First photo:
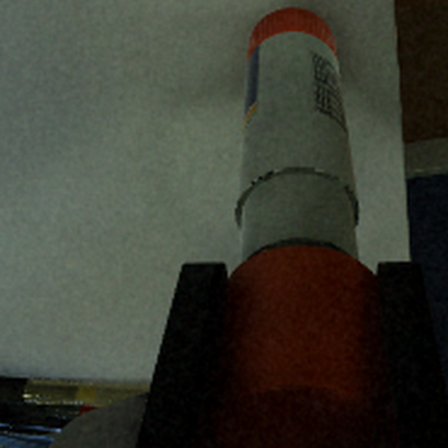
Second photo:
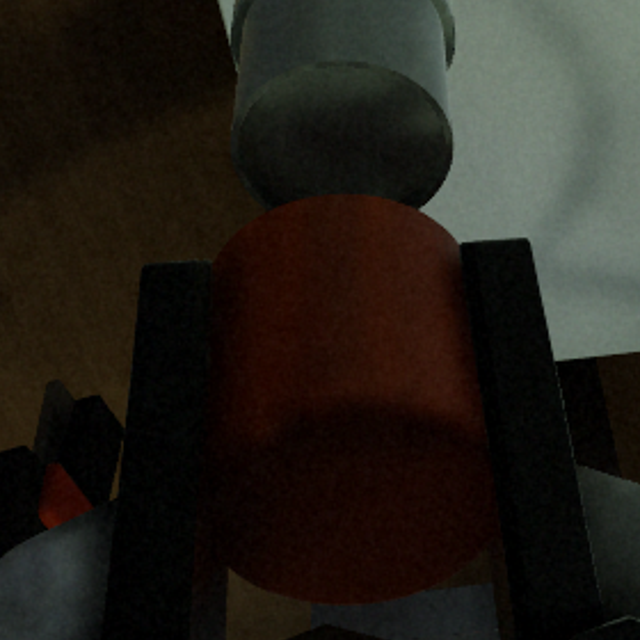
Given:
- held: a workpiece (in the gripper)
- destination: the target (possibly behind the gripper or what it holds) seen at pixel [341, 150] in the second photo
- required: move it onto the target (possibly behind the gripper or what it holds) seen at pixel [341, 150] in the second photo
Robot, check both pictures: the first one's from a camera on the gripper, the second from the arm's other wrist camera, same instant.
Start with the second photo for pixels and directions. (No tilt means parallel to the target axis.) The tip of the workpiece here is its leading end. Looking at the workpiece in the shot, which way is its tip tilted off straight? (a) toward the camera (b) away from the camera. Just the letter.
b
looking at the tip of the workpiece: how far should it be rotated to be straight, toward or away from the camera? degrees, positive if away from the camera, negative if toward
-2°
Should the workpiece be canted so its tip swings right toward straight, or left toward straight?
Right
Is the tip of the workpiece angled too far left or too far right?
Too far left
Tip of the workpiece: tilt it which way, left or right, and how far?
3° to the right
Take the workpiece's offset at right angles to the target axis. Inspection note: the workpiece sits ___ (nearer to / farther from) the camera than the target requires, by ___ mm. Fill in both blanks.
Farther from, 8.8 mm
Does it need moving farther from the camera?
No.
